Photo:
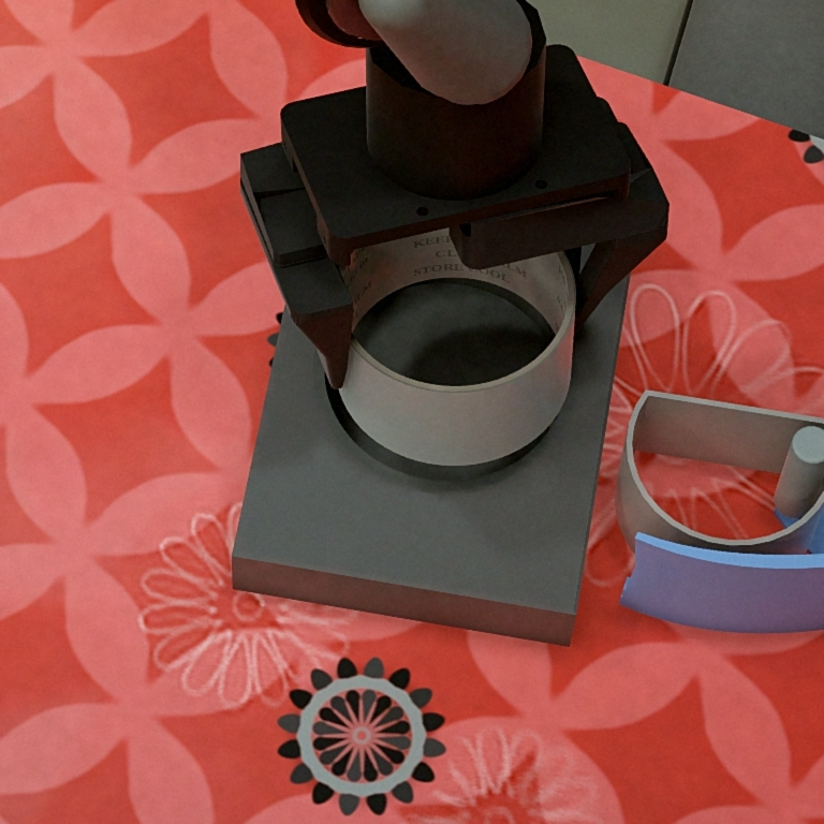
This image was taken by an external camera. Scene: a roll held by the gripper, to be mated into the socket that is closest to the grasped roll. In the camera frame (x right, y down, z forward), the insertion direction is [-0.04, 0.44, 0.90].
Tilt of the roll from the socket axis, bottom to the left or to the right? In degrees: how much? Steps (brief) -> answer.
Bottom at (453, 366)
30 mm back along its center line: (454, 317)
If it were straight, that would be at (457, 326)
The difference has a component of 4.5 px to the left
At about 2.91 px/mm, that's 4.5 / 2.91 = 1.5 mm
Its top leans asin(1.5 / 30) = 3° that way, so its bottom points to the right
Answer: 3 degrees right

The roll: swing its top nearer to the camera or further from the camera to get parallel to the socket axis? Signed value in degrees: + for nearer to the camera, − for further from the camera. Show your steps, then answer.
Bottom at (453, 366)
30 mm back along its center line: (454, 317)
If it were straight, that would be at (457, 326)
The difference has a component of 9.5 px further from the camera
At about 2.58 px/mm, that's 9.5 / 2.58 = 3.7 mm
Its top leans asin(3.7 / 30) = 7° that way, so its bottom points nearer to the camera
Answer: 7

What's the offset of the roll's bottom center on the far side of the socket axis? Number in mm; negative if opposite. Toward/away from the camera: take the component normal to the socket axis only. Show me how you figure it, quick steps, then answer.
Bottom at (453, 366), socket at (445, 370)
Gap along the axis ≈ 15.8 mm
Pushed straight in, it lands at (451, 386)
Its miss has a component of 15.0 px nearer to the camera
Scale that way ≈ 2.51 px/mm
Offset = 15.0 / 2.51 = 6.0 mm
Answer: -6.0
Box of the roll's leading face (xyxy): [336, 271, 570, 465]
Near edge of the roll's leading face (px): (442, 465)
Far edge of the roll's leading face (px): (464, 271)
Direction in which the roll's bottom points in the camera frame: [0.00, 0.55, 0.83]
